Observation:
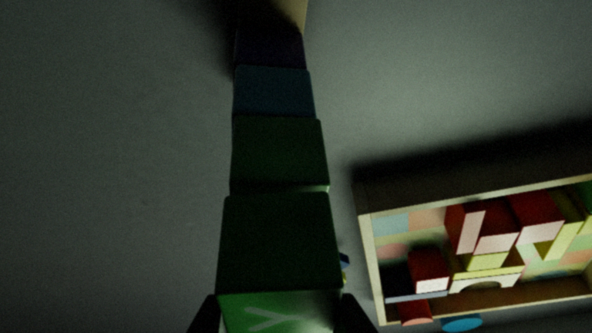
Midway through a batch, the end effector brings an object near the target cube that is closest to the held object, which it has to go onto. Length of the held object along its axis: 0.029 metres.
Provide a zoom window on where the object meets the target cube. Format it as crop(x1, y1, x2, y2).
crop(150, 133, 350, 333)
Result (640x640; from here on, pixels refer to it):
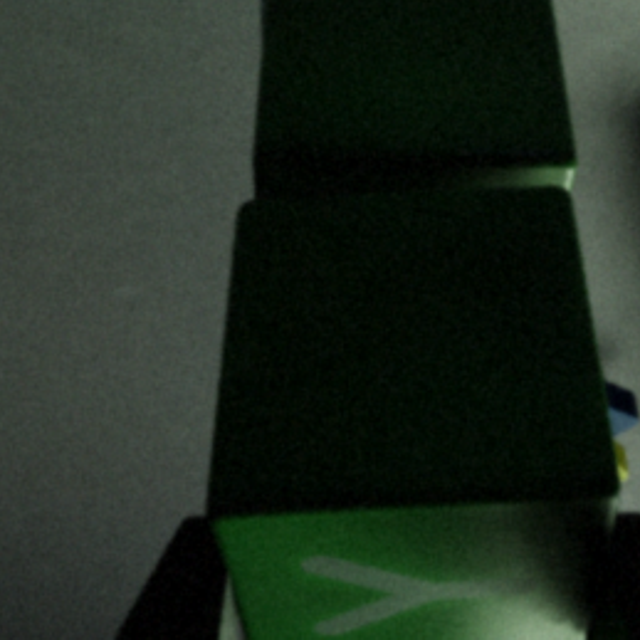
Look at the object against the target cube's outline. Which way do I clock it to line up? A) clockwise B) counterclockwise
A
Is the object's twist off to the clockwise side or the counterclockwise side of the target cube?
counterclockwise
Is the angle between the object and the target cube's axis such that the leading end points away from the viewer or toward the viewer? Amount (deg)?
Away, 4 degrees
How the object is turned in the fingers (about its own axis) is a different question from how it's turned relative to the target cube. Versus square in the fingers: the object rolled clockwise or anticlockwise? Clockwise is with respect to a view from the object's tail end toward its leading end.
Anticlockwise
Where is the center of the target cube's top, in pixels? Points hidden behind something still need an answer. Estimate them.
x=409, y=254
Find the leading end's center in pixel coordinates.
x=410, y=290
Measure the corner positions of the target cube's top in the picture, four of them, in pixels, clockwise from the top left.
x=249, y=155, x=583, y=160, x=538, y=334, x=261, y=334
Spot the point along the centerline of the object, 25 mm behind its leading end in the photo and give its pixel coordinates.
x=418, y=541
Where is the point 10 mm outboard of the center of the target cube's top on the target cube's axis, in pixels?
x=412, y=345
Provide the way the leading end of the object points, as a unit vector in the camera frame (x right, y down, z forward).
[-0.06, -0.69, 0.72]
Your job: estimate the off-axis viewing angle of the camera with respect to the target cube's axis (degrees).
55 degrees
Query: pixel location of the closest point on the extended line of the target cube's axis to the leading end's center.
x=410, y=288
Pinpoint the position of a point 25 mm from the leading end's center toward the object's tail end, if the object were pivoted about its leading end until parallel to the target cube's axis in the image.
x=418, y=551
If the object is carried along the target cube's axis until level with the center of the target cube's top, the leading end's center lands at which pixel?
x=409, y=256
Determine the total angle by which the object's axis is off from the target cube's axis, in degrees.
4 degrees
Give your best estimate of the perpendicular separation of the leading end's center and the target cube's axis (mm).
0 mm
